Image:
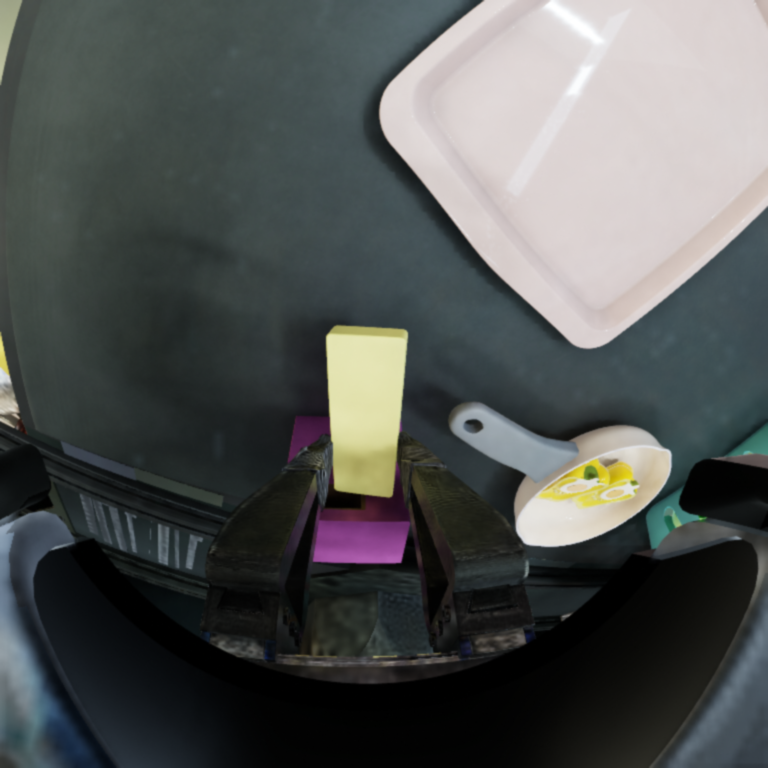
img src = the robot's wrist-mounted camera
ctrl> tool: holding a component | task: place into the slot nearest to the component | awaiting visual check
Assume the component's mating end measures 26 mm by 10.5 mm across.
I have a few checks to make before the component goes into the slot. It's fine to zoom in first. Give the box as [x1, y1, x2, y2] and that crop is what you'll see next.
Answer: [250, 270, 560, 580]
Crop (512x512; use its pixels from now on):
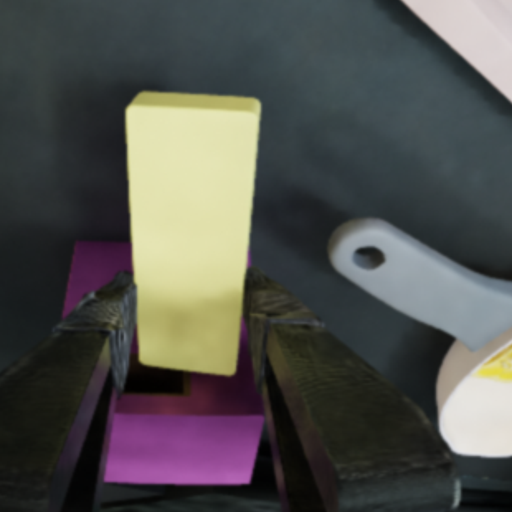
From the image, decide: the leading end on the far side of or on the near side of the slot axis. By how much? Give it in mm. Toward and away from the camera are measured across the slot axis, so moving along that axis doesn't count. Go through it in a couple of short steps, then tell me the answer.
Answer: Leading end at (189, 358), slot at (132, 373)
Gap along the axis ≈ 1.7 mm
Pushed straight in, it lands at (189, 362)
Its miss has a component of 10.6 px to the far side
Scale that way ≈ 2.99 px/mm
Offset = 10.6 / 2.99 = 3.5 mm
So: far side, 3.5 mm
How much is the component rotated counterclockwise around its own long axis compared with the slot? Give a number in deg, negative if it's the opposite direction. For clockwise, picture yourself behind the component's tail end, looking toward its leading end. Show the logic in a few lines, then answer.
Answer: Across its leading end, its midline runs from (143, 352) to (236, 364)
Matched to the slot, that would run from (142, 358) to (236, 358)
So it's rolled about 9° clockwise
So: -9
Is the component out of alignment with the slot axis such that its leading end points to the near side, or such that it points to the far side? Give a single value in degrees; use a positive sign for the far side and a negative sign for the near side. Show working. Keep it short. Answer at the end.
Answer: If it were straight, the component would be seen about 36° from end-on
It's seen about 42° from end-on
Its tail end leans 42 - 36 = 6° to the far side, so its leading end points to the near side
So: -6
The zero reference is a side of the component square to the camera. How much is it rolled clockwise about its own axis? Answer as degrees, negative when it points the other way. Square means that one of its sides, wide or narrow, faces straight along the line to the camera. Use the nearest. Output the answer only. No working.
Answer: 9
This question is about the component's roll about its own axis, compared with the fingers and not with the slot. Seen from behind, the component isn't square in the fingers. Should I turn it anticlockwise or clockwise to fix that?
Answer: anticlockwise
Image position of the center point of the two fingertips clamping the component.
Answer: (189, 278)
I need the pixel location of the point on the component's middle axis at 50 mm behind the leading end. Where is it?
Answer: (191, 206)
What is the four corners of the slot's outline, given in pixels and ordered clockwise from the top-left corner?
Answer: (84, 353), (184, 356), (184, 394), (79, 390)
